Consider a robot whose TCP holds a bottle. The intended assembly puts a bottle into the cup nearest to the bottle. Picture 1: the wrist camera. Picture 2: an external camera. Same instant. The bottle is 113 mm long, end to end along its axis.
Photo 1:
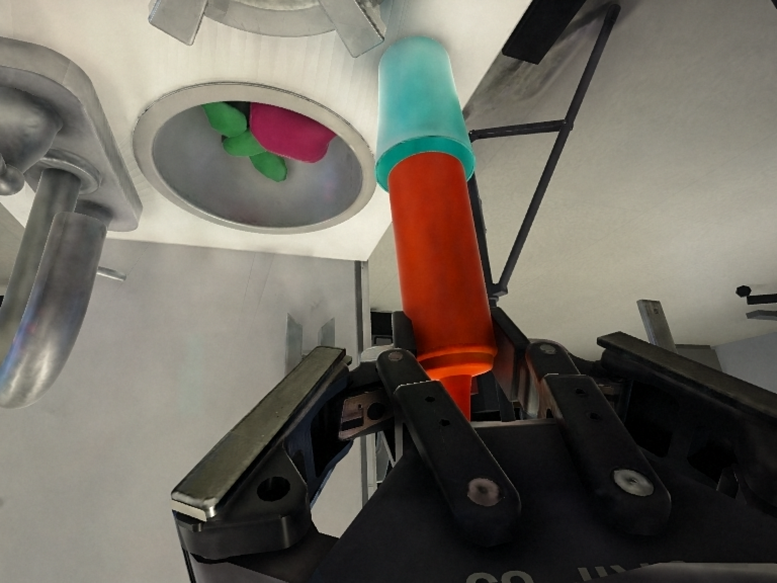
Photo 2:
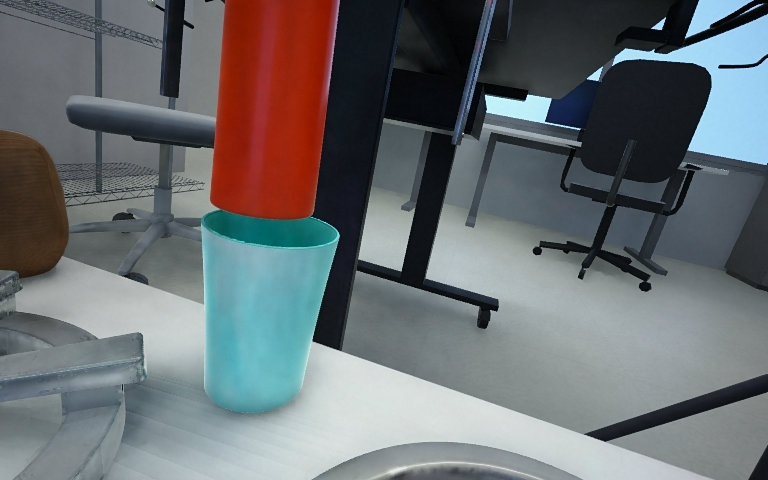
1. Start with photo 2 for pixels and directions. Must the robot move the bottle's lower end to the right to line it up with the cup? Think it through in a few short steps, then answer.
Leading end at (263, 208), cup at (274, 225)
Gap along the axis ≈ 5.8 mm
Pushed straight in, it lands at (261, 223)
Its miss has a component of 12.4 px to the left
Scale that way ≈ 2.87 px/mm
Offset = 12.4 / 2.87 = 4.3 mm
Final answer: Yes
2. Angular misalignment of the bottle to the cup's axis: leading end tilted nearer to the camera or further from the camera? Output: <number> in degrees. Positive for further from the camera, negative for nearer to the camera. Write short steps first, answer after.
If it were straight, the bottle would be seen about 76° from end-on
It's seen about 78° from end-on
Its rear end leans 78 - 76 = 2° further from the camera, so its leading end points nearer to the camera
Final answer: -2
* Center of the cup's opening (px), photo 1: (424, 171)
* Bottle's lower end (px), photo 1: (425, 176)
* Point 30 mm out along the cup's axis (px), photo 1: (430, 226)
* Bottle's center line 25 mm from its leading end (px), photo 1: (432, 222)
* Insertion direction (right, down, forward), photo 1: [-0.05, -0.93, 0.36]
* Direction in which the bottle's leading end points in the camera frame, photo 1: [-0.09, -0.93, 0.37]
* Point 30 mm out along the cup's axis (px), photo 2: (284, 142)
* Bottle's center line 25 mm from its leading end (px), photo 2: (271, 137)
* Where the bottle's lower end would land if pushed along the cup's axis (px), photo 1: (424, 165)
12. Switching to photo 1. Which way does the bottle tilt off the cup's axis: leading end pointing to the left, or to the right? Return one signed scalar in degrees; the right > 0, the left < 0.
-2
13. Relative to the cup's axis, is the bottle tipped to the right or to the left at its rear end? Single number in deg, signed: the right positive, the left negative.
2
